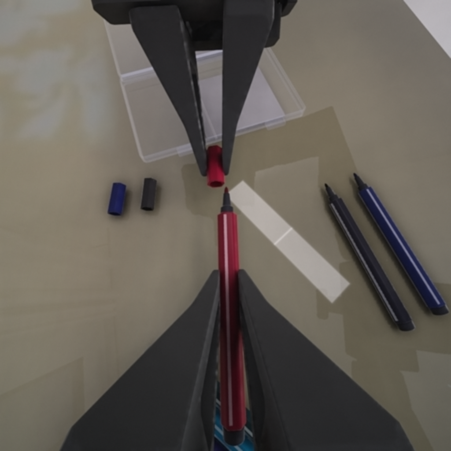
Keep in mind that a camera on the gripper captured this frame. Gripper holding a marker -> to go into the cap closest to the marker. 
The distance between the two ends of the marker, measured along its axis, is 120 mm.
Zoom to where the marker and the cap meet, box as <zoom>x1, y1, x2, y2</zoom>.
<zoom>170, 130, 290, 250</zoom>
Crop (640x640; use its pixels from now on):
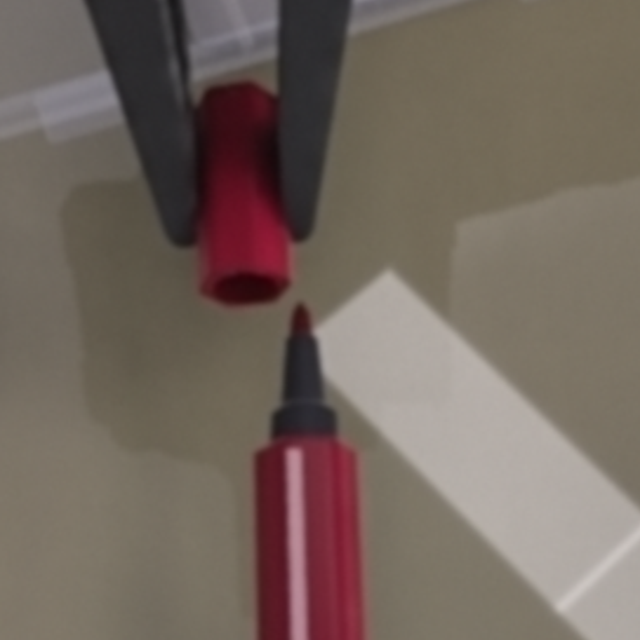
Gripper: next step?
Move the marker 6 mm left and 11 mm to the far side. Then slide it straight in.
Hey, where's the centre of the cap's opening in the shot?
(245, 288)
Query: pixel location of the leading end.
(300, 301)
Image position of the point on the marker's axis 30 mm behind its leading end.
(308, 565)
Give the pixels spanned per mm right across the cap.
8.2
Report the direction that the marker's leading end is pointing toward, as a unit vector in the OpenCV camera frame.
[-0.03, -0.96, 0.27]
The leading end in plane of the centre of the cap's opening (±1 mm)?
no
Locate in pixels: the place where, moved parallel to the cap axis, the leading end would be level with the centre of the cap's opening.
(296, 239)
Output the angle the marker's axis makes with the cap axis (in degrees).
1°
